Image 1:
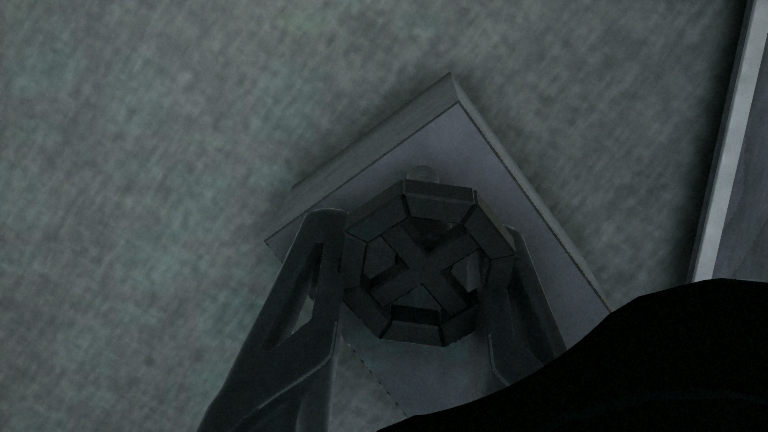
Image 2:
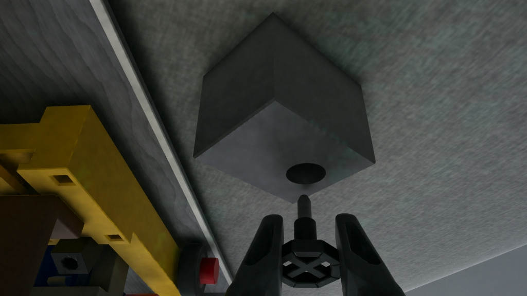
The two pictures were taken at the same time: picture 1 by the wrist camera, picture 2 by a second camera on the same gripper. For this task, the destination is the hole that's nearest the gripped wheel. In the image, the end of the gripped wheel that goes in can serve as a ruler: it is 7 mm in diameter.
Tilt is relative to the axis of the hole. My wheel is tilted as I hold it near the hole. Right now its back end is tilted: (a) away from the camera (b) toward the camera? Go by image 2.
b
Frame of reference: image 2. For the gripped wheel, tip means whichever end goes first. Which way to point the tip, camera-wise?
Toward the camera.
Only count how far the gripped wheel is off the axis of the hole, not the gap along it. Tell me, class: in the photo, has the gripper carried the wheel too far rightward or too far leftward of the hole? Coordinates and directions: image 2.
It has carried it too far leftward.
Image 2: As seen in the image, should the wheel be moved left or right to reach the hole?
Right
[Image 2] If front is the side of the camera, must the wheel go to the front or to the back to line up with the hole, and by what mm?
To the front, 9.8 mm.
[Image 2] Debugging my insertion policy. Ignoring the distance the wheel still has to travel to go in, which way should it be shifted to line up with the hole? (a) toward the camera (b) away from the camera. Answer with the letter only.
a
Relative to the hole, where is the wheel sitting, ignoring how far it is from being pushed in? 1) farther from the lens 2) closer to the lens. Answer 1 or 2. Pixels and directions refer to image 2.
1
